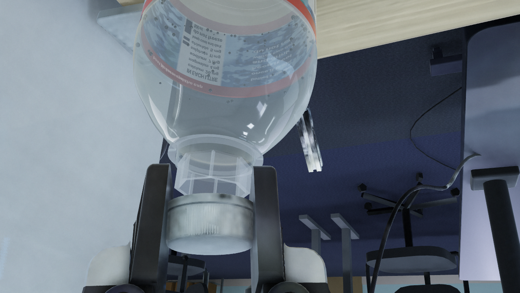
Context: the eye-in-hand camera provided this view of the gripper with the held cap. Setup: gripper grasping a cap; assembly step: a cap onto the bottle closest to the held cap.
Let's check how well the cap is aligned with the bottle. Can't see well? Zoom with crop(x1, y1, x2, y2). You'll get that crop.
crop(170, 130, 300, 260)
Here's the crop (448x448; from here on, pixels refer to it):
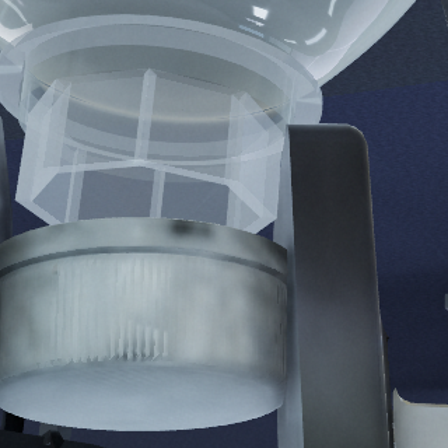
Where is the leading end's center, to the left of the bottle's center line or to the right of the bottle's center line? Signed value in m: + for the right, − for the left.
0.0004
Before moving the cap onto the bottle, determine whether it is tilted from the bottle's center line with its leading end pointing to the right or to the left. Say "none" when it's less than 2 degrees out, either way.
left
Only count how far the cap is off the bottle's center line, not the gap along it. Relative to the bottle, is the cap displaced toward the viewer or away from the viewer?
Away from the viewer
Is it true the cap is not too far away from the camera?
No
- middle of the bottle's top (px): (146, 209)
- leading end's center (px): (143, 268)
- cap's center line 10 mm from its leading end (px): (140, 376)
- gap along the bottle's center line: 0.0038 m
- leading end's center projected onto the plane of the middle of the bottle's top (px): (148, 229)
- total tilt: 4 degrees
